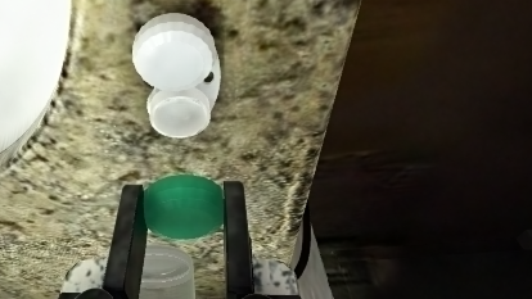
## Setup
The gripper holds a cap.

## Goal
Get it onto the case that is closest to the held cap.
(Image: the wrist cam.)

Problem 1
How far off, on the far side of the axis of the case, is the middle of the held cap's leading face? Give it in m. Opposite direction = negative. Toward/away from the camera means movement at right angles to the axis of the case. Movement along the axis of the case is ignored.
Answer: 0.0046

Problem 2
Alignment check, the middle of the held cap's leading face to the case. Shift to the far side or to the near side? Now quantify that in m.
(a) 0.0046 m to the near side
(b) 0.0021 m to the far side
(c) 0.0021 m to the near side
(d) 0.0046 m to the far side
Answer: a

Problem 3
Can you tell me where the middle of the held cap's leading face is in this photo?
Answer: (183, 199)

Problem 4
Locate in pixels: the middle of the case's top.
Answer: (180, 118)

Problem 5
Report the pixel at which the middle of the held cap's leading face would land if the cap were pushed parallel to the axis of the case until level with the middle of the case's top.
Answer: (180, 125)

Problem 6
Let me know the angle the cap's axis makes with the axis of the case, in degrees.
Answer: 3°
